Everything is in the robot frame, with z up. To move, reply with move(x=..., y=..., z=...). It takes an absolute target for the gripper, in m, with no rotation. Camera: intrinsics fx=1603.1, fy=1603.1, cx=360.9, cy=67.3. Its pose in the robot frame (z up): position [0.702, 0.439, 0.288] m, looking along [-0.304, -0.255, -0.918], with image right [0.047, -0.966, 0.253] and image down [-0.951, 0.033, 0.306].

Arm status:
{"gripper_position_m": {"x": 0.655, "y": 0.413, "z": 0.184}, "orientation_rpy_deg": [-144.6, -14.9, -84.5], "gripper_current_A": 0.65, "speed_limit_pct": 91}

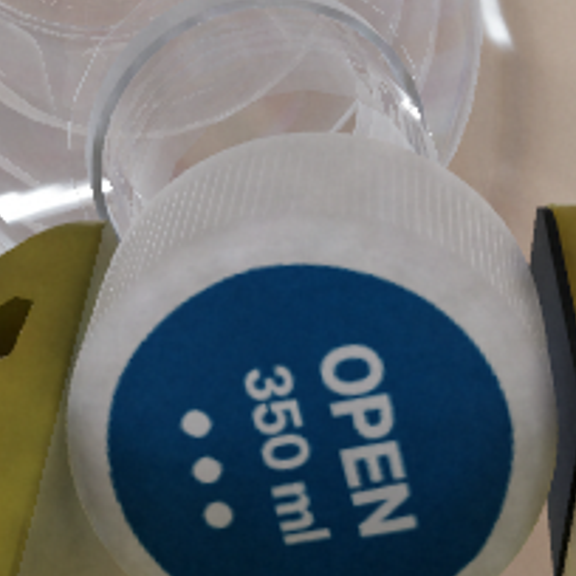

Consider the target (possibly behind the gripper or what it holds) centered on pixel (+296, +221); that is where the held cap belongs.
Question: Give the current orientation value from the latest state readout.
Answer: [-144.6, -14.9, -84.5]

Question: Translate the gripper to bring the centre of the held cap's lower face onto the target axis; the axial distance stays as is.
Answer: move(x=0.655, y=0.410, z=0.184)

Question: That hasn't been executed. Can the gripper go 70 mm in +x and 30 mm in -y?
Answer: move(x=0.725, y=0.383, z=0.184)
